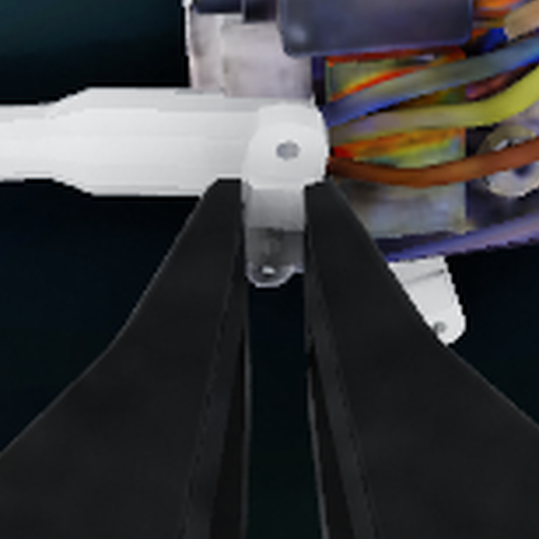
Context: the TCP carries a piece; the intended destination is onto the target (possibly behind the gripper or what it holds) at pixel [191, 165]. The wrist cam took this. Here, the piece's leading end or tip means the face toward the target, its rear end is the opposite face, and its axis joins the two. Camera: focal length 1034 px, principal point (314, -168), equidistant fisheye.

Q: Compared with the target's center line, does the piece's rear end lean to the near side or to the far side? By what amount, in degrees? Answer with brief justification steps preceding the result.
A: Leading end at (278, 180)
10 mm back along its center line: (280, 251)
If it were straight, that would be at (288, 228)
The difference has a component of 23.9 px to the far side
At about 8.79 px/mm, that's 23.9 / 8.79 = 2.7 mm
Its rear end leans asin(2.7 / 10) = 16° that way, so its leading end points to the near side
Final answer: far side, 16°
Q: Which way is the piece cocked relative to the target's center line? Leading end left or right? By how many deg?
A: right, 6°
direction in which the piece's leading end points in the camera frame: [-0.04, -0.42, 0.91]
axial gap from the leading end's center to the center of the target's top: 5.2 mm
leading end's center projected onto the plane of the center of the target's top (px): (274, 158)
